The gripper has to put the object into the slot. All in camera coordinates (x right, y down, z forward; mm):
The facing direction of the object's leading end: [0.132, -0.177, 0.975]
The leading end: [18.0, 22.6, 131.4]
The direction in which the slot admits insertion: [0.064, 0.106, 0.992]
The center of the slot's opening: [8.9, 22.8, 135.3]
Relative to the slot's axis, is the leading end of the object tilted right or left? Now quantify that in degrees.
right, 4°

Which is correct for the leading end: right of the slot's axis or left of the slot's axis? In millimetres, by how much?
right, 9.3 mm

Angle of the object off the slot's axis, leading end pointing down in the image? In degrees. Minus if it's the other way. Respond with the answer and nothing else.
-16
